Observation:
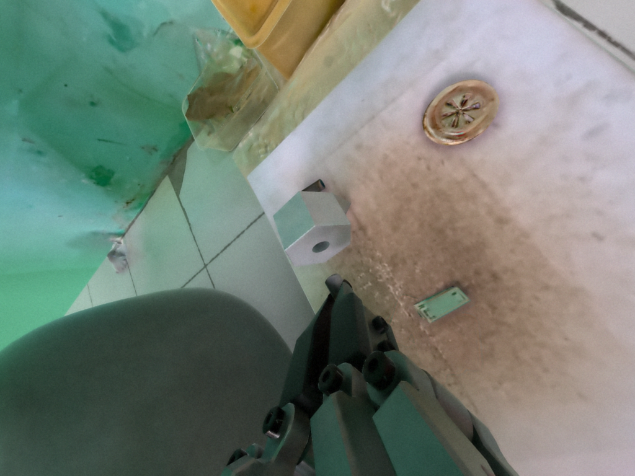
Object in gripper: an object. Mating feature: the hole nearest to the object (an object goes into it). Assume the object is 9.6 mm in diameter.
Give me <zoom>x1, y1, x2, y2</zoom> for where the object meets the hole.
<zoom>280, 220, 380, 320</zoom>
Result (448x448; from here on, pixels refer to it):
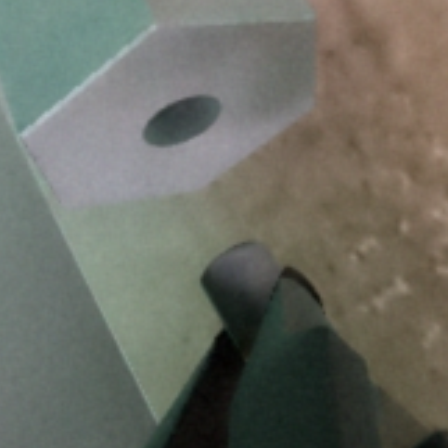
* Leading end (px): (232,263)
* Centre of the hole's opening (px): (182,121)
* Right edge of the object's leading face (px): (264,242)
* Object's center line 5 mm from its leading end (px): (253,296)
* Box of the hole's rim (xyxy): [142, 95, 221, 146]
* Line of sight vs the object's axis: 68°
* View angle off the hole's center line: 61°
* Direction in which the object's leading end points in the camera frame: [-0.47, -0.68, 0.56]
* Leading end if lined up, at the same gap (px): (244,255)
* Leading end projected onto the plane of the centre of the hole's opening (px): (171,129)
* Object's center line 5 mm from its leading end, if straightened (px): (248,299)
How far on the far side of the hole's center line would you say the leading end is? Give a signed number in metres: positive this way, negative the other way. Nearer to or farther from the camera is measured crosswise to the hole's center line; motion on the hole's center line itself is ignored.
0.0007
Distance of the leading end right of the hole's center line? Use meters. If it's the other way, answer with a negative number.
-0.0018
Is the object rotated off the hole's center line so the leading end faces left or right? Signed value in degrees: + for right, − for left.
-8
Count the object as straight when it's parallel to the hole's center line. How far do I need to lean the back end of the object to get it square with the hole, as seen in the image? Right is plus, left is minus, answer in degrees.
-8°
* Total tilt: 9°
